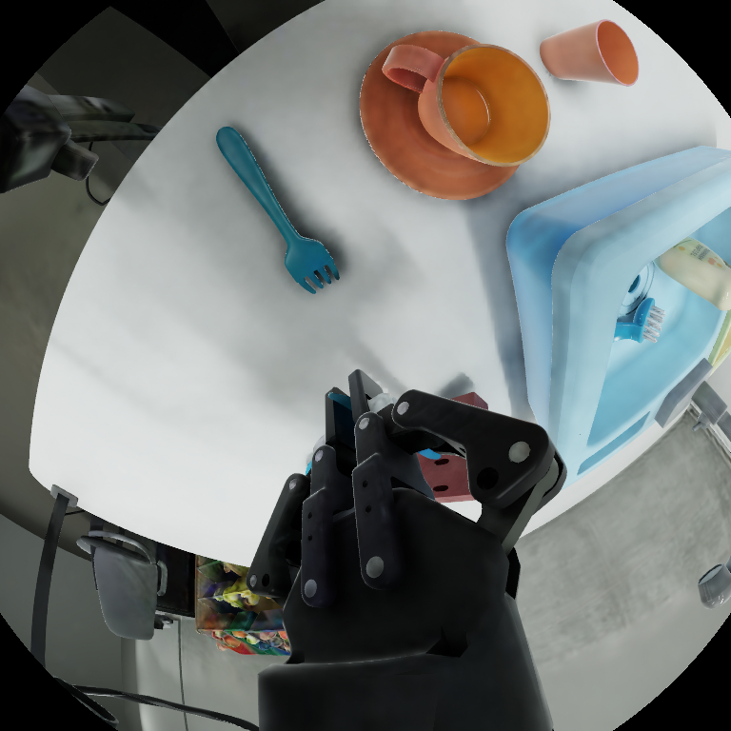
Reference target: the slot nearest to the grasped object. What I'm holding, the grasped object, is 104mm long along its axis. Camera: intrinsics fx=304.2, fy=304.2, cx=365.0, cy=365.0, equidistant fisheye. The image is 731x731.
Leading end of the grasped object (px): (437,457)
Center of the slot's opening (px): (441,461)
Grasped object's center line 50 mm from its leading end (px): (399,433)
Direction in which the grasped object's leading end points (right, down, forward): [0.63, 0.51, 0.59]
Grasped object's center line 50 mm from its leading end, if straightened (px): (392,437)
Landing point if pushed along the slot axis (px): (444,461)

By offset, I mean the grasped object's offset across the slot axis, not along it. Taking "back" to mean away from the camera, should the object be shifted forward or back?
back

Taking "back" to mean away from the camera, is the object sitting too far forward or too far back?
too far forward

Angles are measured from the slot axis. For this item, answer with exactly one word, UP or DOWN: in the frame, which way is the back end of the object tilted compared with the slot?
UP

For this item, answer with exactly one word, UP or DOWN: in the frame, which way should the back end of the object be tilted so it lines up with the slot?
DOWN

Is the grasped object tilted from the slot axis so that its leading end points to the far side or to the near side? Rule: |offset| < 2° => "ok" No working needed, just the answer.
Far side

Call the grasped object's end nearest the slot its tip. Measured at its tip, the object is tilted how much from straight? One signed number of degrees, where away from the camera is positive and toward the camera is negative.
+4°
